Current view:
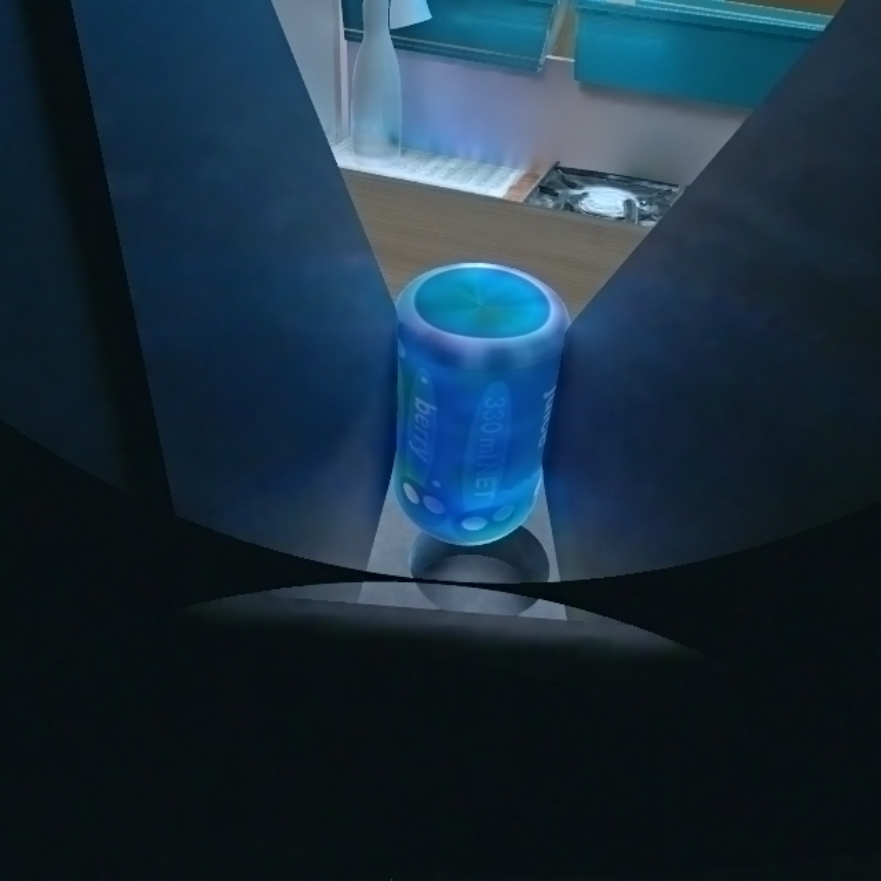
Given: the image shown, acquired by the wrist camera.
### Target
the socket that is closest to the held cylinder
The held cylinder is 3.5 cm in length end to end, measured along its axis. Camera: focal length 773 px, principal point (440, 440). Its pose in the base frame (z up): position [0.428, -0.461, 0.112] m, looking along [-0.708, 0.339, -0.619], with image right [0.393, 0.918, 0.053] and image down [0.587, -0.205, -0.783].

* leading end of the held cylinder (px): (464, 495)
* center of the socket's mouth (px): (480, 562)
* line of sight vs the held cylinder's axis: 42.4 deg
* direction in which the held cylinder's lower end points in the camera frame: [-0.05, 0.72, 0.69]
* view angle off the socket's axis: 43.1 deg
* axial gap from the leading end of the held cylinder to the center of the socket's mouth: 14.1 mm
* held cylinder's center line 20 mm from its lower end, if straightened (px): (475, 387)
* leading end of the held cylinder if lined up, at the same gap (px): (487, 499)
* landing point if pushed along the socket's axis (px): (458, 559)

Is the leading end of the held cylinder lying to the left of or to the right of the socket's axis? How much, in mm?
3.6 mm left

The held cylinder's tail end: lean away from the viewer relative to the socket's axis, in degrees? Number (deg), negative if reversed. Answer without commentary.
-5.4

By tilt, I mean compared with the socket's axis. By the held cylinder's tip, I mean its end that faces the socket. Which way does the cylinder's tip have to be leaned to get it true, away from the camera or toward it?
Toward

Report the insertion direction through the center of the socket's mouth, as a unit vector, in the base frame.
[0.00, 0.00, -1.00]

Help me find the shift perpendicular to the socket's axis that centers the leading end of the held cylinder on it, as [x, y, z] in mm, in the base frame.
[1.9, 3.1, 0.0]

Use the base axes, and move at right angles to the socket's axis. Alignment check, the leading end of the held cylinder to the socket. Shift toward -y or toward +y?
+y

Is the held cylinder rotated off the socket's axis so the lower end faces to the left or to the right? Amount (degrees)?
0.4 deg left
